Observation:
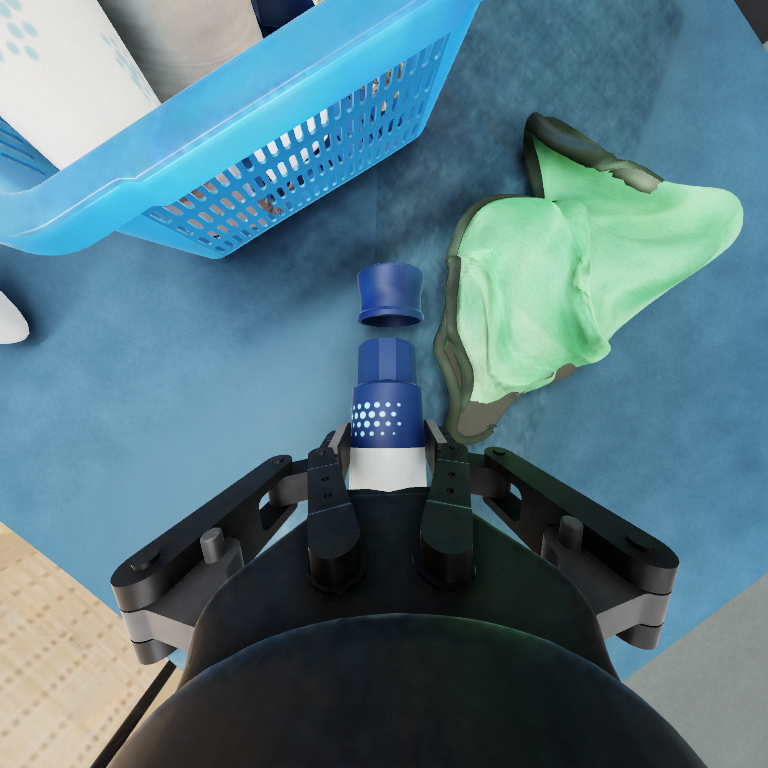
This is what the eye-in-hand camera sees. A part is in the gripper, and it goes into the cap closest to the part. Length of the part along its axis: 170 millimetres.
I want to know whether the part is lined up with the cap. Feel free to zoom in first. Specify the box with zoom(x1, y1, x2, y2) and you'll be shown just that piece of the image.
zoom(290, 270, 590, 570)
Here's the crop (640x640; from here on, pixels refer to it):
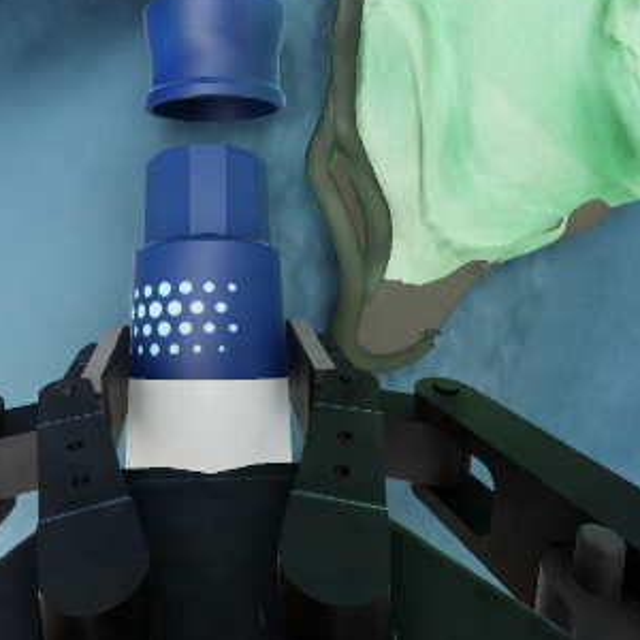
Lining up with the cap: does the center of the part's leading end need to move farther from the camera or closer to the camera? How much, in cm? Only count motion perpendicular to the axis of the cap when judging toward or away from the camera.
Hard to tell from this view: somewhere between 0.40 cm closer and 1.20 cm farther. I'd look again from closer, or from another side.
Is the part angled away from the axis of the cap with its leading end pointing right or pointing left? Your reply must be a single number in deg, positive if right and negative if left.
-0.2
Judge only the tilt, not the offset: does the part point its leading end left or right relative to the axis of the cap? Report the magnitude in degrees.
0.2 degrees left
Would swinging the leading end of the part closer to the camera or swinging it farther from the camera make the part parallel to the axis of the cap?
Closer
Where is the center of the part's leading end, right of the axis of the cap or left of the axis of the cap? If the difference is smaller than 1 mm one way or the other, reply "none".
Left
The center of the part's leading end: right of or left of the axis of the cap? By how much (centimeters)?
0.30 cm left
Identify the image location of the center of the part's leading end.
(206, 169)
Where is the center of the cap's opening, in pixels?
(214, 110)
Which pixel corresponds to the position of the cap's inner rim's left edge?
(151, 111)
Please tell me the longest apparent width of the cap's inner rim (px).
127
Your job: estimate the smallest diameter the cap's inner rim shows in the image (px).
25
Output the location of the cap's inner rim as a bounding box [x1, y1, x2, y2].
[151, 96, 278, 121]
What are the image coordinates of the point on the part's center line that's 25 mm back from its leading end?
(206, 239)
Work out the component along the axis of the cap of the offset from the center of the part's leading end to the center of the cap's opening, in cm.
2.00
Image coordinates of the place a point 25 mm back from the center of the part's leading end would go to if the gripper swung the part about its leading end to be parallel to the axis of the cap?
(206, 241)
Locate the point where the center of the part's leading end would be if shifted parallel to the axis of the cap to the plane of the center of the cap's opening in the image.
(205, 110)
